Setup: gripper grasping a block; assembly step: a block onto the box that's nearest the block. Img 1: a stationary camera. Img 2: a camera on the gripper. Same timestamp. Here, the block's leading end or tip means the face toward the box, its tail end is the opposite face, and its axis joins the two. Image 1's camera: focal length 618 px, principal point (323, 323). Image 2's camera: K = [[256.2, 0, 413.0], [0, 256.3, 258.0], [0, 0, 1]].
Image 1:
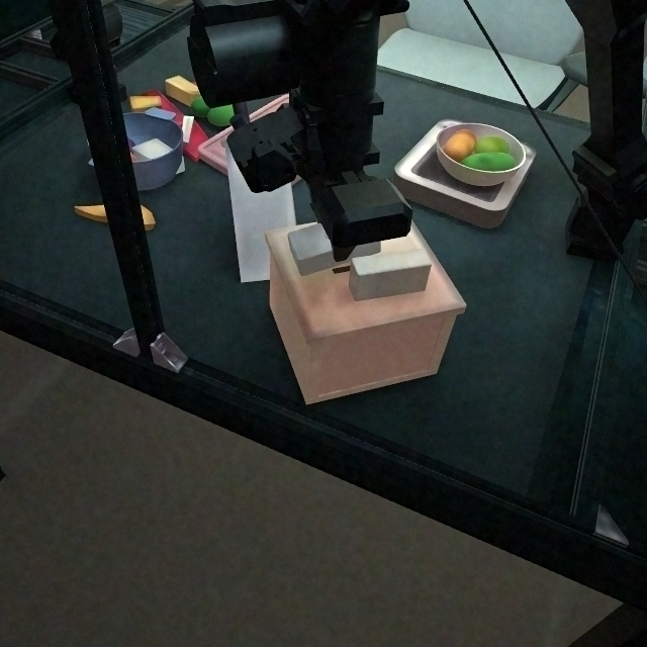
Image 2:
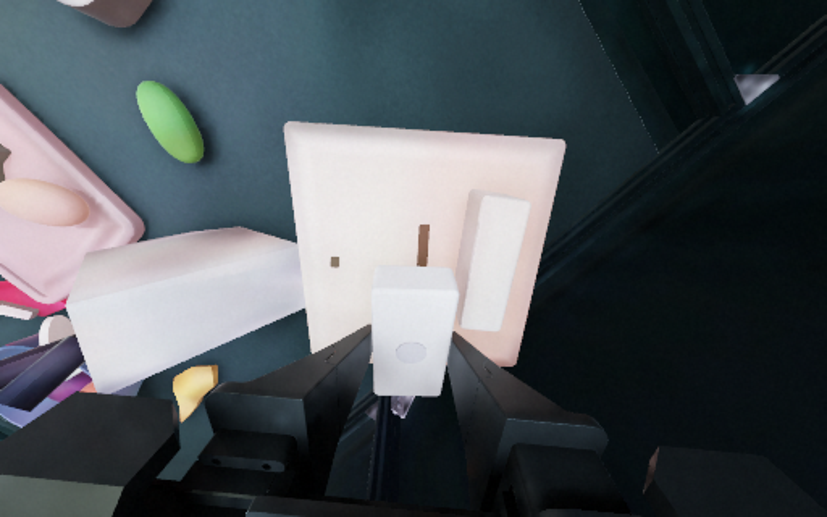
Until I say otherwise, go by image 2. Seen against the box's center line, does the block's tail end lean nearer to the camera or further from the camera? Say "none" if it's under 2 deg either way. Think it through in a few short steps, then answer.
If it were straight, the block would be seen about 34° from end-on
It's seen about 44° from end-on
Its tail end leans 44 - 34 = 10° further from the camera, so its leading end points nearer to the camera
=> further

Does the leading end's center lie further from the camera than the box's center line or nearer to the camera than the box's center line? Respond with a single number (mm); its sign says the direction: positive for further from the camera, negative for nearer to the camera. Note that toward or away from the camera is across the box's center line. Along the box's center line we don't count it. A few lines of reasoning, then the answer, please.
Image 2: leading end at (410, 321), box at (420, 266)
Image 1: leading end at (335, 250), box at (361, 265)
Let g be the gap along the axis, d the offset away from image 2's camera, and s the offset to the right in image 2
s ≈ -8.4 mm
In image 2 it looks 31.3 mm out along the axis: 0.37 g + 0.93 d + 0.06 s = 31.3
In image 1 it looks 10.1 mm out along the axis: 0.74 g - 0.37 d - 0.56 s = 10.1
Solving: g = 20.3 mm, d = 26.1 mm
=> +26.1

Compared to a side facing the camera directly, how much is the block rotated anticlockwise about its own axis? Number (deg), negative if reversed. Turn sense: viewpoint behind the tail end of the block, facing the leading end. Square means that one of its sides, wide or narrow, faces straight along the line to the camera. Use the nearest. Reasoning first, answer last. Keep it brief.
Across its leading end, its midline runs from (376, 320) to (443, 322)
Square to the camera, that would run from (376, 322) to (444, 320)
So it's rolled about 4° clockwise
=> -4
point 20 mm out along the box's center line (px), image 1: (364, 250)
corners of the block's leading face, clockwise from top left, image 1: (289, 249), (367, 225), (382, 252), (301, 277)
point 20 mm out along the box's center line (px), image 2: (422, 279)
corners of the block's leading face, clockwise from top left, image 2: (375, 263), (452, 266), (437, 365), (377, 364)
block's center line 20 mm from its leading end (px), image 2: (411, 349)
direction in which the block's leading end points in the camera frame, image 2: [-0.03, -0.50, 0.86]
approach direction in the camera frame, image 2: [-0.03, -0.34, 0.94]
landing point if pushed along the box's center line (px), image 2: (410, 304)
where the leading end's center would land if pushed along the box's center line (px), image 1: (333, 266)

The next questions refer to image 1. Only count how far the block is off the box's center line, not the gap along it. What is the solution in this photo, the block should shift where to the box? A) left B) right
B

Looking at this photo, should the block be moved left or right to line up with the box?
It should be moved right.

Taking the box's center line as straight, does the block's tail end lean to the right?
no
